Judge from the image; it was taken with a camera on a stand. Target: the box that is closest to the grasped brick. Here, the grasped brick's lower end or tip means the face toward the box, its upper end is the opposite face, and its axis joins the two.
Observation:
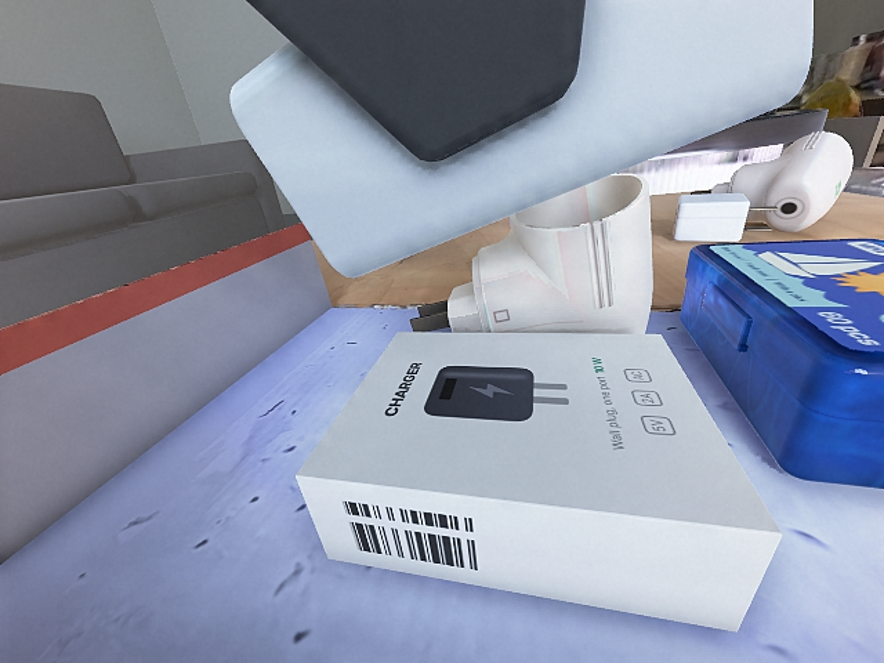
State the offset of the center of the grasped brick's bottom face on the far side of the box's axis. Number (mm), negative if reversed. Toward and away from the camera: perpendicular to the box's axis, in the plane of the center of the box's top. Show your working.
Lower end at (524, 177), box at (511, 391)
Gap along the axis ≈ 43.7 mm
Pushed straight on, it lands at (526, 412)
Its miss has a component of 20.8 px toward the camera
Scale that way ≈ 3.0 px/mm
Offset = 20.8 / 3.0 = 6.9 mm
So: -6.9
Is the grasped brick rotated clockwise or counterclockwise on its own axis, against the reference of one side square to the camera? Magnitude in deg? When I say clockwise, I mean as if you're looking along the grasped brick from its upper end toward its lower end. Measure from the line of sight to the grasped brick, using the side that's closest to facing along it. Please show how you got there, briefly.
Across its lower end, its midline runs from (389, 236) to (714, 93)
Square to the camera, that would run from (386, 240) to (708, 93)
So it's rolled about 4° clockwise
So: Clockwise, 4 degrees
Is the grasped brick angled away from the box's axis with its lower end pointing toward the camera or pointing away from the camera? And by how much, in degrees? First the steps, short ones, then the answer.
If it were straight, the grasped brick would be seen about 85° from end-on
It's seen about 78° from end-on
Its upper end leans 85 - 78 = 7° toward the camera, so its lower end points away from the camera
So: Away, 7 degrees
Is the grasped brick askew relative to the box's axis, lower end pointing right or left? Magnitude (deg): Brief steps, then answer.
Lower end at (524, 177)
10 mm back along its center line: (499, 105)
If it were straight, that would be at (523, 97)
The difference has a component of 24.3 px left
At about 7.65 px/mm, that's 24.3 / 7.65 = 3.2 mm
Its upper end leans asin(3.2 / 10) = 19° that way, so its lower end points right
So: Right, 19 degrees
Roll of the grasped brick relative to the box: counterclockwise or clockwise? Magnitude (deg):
Counterclockwise, 1 degree
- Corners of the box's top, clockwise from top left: (396, 331), (662, 333), (788, 537), (291, 477)
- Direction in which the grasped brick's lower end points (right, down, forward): [0.43, 0.78, 0.46]
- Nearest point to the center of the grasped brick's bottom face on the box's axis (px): (505, 174)
